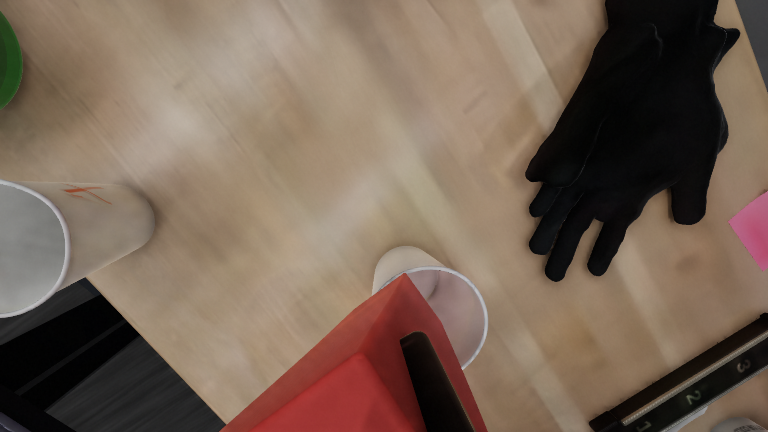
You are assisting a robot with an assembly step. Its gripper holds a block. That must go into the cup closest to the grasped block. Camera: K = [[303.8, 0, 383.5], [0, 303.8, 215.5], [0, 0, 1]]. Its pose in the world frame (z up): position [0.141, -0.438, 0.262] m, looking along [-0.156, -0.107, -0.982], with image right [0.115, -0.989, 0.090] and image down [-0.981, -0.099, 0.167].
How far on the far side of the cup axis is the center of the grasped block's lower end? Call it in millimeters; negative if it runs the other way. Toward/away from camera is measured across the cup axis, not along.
-20
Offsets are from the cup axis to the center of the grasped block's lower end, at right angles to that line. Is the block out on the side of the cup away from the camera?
No
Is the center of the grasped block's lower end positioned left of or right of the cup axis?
Left
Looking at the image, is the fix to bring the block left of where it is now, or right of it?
The fix is to bring it right.
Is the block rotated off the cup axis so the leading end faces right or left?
Right
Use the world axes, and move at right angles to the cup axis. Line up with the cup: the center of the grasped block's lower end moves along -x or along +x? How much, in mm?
11 mm -x
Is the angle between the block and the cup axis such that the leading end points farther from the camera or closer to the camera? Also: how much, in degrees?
20° farther
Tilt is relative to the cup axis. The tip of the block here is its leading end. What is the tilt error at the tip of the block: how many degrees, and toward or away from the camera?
20° away from the camera
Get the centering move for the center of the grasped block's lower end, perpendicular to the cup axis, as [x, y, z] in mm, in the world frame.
[-11.3, -21.6, 0.0]
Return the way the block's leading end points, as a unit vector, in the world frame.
[-0.27, -0.22, -0.94]
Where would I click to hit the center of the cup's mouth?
(427, 327)
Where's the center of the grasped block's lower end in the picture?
(397, 315)
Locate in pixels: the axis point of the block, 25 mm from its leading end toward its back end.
(394, 325)
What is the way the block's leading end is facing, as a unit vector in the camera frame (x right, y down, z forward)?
[0.10, 0.13, 0.99]
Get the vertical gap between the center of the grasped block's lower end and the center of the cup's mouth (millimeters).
9
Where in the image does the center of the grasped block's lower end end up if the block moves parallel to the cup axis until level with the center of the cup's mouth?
(395, 308)
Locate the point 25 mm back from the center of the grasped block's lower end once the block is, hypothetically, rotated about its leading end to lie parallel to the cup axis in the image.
(404, 340)
